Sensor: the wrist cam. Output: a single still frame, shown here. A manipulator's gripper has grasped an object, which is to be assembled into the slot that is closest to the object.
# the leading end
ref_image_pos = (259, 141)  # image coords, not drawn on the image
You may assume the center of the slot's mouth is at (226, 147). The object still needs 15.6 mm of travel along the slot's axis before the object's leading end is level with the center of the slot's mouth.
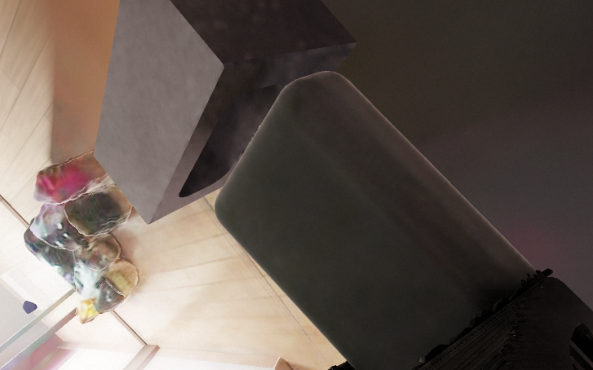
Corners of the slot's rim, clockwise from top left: (231, 95), (290, 80), (224, 178), (173, 203)
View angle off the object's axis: 74°
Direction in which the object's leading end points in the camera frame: [-0.69, -0.73, 0.06]
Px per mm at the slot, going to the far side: 0.8
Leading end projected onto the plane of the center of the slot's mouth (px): (229, 105)
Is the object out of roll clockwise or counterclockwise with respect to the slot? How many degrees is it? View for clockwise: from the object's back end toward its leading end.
1° clockwise
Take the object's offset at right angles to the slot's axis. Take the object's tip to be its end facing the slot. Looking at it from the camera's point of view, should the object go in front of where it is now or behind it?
behind
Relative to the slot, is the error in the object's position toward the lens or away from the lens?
Toward the lens
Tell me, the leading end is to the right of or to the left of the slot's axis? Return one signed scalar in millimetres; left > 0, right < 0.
-10
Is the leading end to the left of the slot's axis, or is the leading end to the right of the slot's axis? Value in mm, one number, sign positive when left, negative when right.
-10
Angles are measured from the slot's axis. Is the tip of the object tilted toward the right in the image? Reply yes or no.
no
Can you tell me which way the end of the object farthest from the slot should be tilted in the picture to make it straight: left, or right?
Left
